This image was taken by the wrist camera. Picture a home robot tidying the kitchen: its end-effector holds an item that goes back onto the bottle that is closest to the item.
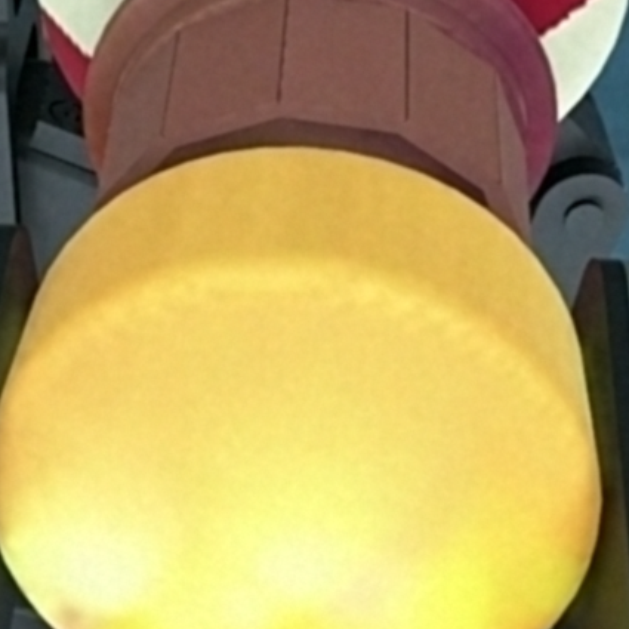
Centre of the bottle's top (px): (305, 280)
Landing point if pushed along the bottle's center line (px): (312, 277)
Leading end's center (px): (304, 375)
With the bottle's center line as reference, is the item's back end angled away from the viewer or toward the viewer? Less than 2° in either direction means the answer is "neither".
Toward
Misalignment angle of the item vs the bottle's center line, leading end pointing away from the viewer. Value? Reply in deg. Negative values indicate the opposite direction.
13
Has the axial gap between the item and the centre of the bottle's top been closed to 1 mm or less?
No
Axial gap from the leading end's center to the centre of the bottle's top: 9.7 mm
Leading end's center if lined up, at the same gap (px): (297, 378)
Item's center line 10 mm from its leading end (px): (298, 467)
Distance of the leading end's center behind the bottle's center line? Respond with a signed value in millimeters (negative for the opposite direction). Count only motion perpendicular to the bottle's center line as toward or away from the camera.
-0.4
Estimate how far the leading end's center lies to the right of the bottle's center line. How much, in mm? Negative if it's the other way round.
0.5
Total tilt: 13°
